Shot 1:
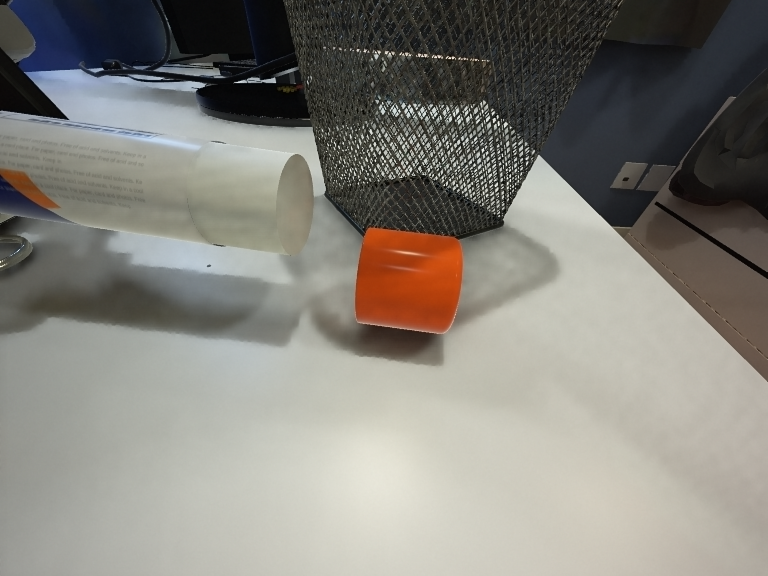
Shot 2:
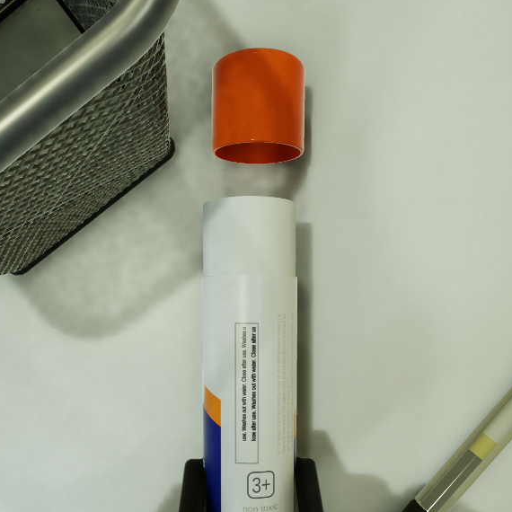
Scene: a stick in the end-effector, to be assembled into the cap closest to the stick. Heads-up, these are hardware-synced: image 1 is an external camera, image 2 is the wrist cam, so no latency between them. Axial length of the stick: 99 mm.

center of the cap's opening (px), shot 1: [364, 275]
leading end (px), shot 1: [298, 207]
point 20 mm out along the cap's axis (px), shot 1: [297, 267]
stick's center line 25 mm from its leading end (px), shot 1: [203, 193]
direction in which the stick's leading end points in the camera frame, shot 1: [0.99, 0.15, -0.03]
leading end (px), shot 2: [249, 205]
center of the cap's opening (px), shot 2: [257, 153]
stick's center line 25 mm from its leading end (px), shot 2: [249, 298]
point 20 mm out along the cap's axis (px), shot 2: [256, 221]
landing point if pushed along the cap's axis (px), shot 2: [249, 137]
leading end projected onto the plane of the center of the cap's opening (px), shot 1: [366, 215]
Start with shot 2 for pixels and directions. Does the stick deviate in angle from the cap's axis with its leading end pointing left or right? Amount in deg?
1° left
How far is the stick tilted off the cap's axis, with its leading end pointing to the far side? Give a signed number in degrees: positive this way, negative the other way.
+2
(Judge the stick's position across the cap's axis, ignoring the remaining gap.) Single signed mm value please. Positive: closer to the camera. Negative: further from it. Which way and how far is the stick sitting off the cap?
17.7
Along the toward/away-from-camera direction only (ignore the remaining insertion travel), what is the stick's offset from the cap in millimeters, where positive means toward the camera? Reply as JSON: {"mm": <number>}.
{"mm": 17.7}
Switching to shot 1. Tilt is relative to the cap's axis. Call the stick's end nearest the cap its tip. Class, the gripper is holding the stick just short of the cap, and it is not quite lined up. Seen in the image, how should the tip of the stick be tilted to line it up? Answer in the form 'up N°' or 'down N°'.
up 2°
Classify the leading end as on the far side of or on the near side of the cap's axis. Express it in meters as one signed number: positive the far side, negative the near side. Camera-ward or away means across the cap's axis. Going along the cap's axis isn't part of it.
-0.0078
